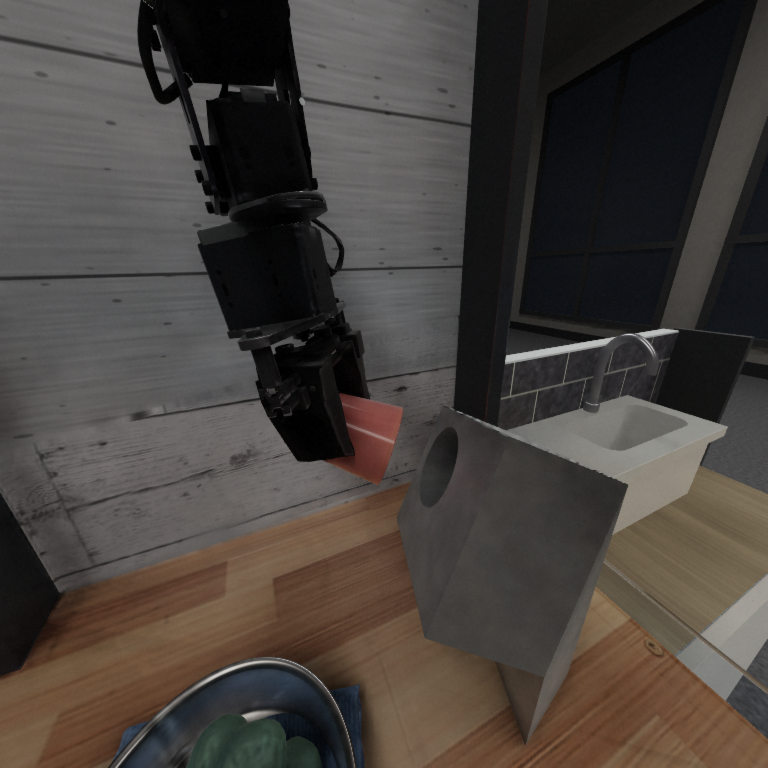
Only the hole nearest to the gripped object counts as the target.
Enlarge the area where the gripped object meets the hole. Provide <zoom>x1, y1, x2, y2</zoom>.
<zoom>320, 370, 490, 540</zoom>
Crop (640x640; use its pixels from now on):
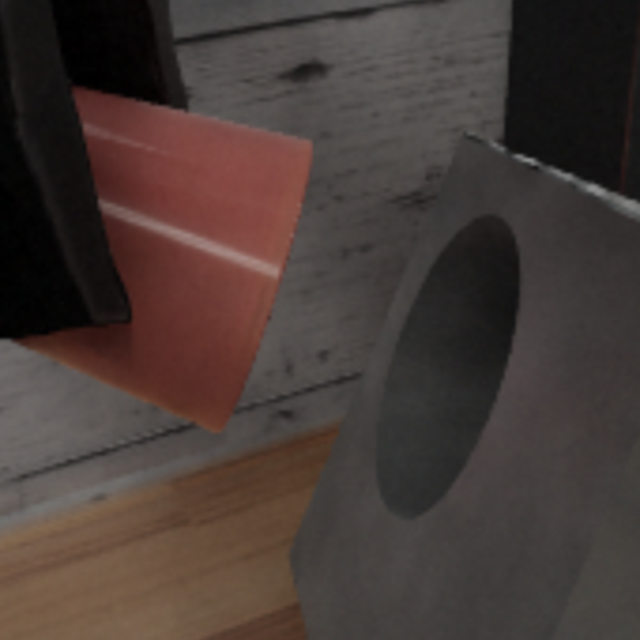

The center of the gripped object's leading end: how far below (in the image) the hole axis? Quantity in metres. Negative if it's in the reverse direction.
-0.001

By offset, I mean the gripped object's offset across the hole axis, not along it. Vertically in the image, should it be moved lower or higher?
Lower

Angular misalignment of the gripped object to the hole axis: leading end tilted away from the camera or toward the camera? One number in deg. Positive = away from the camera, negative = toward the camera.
-6

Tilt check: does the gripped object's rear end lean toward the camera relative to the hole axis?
no

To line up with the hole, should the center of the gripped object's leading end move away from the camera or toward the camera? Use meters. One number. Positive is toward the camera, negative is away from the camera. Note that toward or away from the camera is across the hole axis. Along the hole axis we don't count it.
-0.004

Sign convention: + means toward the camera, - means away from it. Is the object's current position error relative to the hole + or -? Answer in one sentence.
The error is +.

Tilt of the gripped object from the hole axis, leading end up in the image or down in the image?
up

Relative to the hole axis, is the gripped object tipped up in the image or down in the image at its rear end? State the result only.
down

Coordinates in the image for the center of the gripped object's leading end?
(265, 283)

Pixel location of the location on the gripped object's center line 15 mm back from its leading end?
(165, 250)

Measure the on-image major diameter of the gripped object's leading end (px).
305

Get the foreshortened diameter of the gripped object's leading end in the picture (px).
26

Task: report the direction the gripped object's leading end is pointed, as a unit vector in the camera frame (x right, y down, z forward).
[0.95, 0.32, 0.00]

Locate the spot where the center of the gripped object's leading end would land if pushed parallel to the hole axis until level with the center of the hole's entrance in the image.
(453, 356)

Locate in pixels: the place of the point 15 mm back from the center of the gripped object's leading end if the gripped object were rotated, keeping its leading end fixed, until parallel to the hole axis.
(167, 245)
